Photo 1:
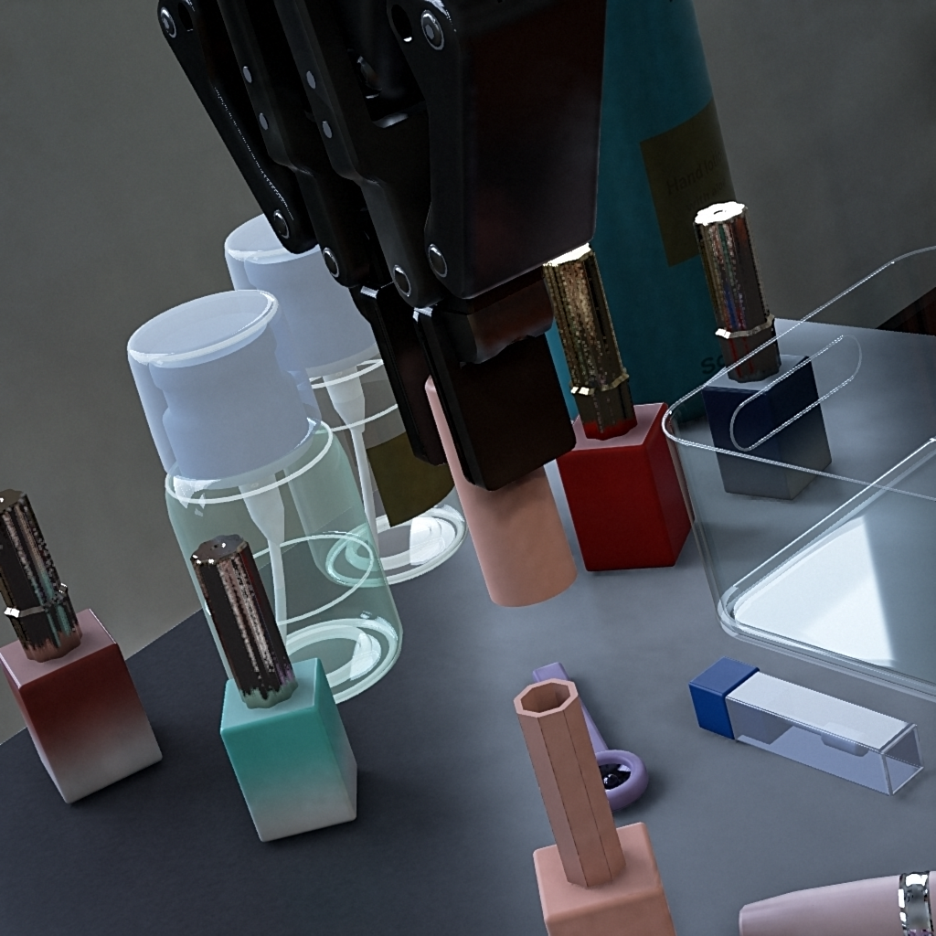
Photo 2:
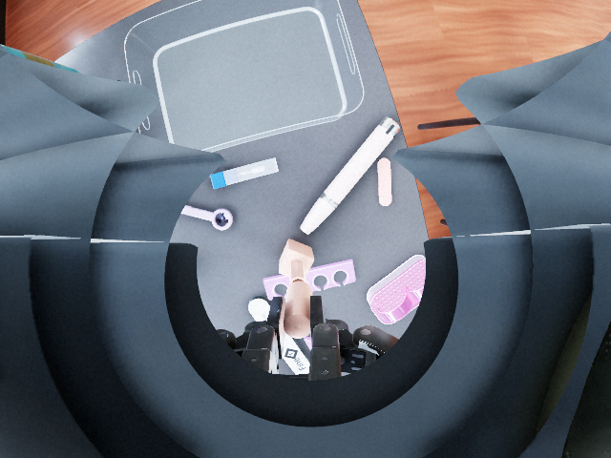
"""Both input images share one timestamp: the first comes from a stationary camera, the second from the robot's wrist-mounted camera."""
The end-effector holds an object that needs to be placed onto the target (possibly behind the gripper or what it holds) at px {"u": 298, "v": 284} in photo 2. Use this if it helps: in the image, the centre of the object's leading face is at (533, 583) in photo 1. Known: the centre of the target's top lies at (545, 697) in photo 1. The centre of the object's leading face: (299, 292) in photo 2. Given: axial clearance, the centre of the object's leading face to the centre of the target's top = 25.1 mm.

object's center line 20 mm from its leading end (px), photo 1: (505, 495)
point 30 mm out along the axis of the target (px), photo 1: (508, 571)
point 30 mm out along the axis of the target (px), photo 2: (299, 301)
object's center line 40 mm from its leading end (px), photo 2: (297, 320)
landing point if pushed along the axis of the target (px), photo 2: (298, 279)
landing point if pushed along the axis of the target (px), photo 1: (563, 688)
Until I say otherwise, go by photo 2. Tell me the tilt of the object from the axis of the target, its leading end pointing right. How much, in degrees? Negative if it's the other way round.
4
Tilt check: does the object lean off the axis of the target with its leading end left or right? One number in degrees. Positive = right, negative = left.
4
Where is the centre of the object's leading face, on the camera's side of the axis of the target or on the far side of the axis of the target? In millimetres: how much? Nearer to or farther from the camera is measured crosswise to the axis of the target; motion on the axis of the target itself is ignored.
camera's side, 4.3 mm
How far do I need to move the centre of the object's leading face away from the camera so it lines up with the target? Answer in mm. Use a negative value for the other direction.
4.3
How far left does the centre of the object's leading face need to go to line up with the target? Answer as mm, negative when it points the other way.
0.4
